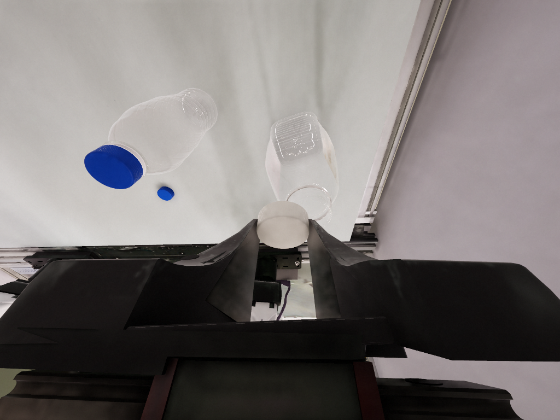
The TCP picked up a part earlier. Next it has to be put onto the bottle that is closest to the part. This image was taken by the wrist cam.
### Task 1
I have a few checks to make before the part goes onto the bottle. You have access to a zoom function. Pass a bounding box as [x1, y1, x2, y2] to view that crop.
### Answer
[190, 140, 340, 290]
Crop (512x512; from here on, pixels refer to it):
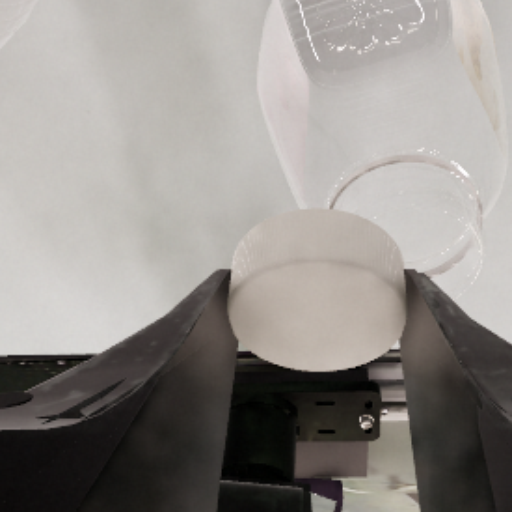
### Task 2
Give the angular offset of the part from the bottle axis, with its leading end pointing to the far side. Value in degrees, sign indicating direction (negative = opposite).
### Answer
-5
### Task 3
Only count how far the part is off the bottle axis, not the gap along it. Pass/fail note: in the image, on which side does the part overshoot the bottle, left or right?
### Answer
Left
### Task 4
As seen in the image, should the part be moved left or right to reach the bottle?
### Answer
Right
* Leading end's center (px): (318, 272)
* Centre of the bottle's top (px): (410, 263)
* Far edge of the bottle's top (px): (410, 315)
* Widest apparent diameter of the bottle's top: 149 px
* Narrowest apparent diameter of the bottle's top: 110 px
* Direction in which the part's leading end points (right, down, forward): [0.03, -0.70, 0.71]
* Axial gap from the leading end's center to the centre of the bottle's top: 2.9 mm
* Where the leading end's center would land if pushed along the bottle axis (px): (318, 264)
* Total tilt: 6 degrees
